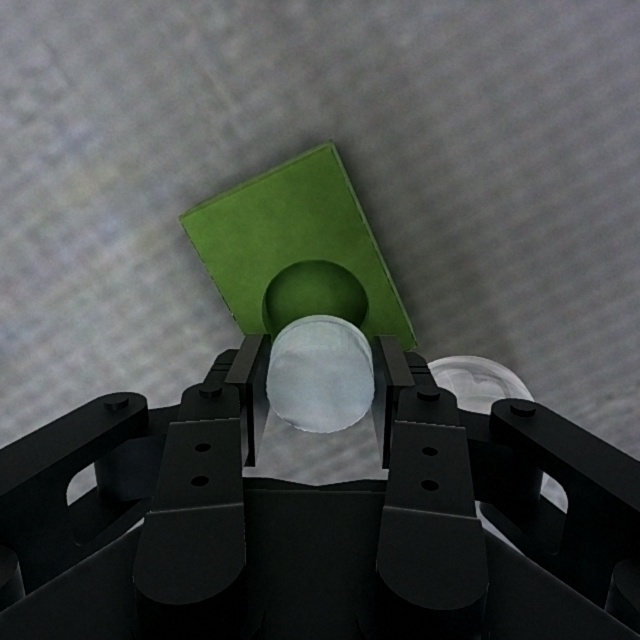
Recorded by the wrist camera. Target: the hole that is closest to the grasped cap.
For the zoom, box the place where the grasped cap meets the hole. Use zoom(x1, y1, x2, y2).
zoom(200, 190, 440, 430)
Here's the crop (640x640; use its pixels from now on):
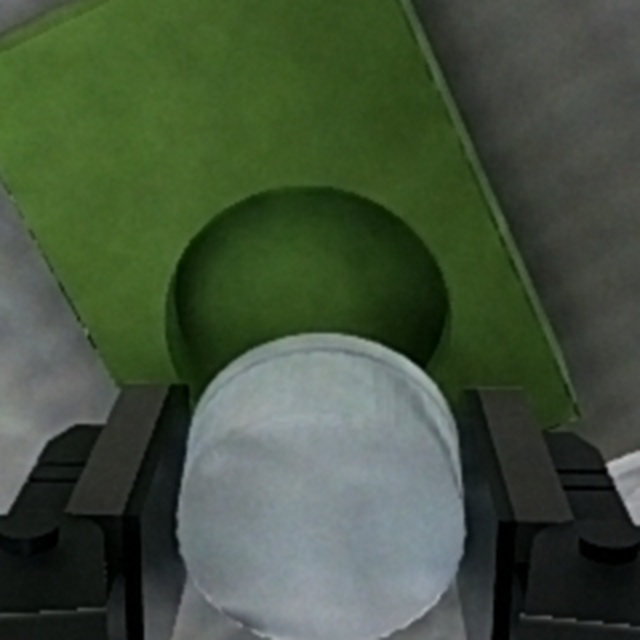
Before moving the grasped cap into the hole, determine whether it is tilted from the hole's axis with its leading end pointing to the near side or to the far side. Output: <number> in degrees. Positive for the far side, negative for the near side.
-6
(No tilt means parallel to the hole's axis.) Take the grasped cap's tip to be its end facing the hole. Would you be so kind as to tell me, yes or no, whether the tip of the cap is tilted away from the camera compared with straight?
No
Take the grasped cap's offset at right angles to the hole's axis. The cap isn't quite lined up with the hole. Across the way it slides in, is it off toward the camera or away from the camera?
away
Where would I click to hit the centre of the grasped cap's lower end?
(323, 454)
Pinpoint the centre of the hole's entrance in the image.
(307, 326)
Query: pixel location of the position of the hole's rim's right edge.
(452, 341)
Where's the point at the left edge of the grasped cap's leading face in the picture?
(186, 441)
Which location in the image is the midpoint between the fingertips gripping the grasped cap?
(322, 490)
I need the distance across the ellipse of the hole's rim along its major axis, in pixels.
288
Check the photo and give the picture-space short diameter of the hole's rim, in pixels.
270
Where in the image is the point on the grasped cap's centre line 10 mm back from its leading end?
(320, 505)
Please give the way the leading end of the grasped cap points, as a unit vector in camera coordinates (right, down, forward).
[0.03, -0.48, 0.88]
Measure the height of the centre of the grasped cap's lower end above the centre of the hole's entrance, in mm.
21.0
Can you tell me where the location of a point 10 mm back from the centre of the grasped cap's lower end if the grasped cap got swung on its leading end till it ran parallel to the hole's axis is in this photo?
(319, 496)
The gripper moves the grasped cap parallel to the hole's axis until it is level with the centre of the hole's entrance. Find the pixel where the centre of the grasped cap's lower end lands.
(328, 378)
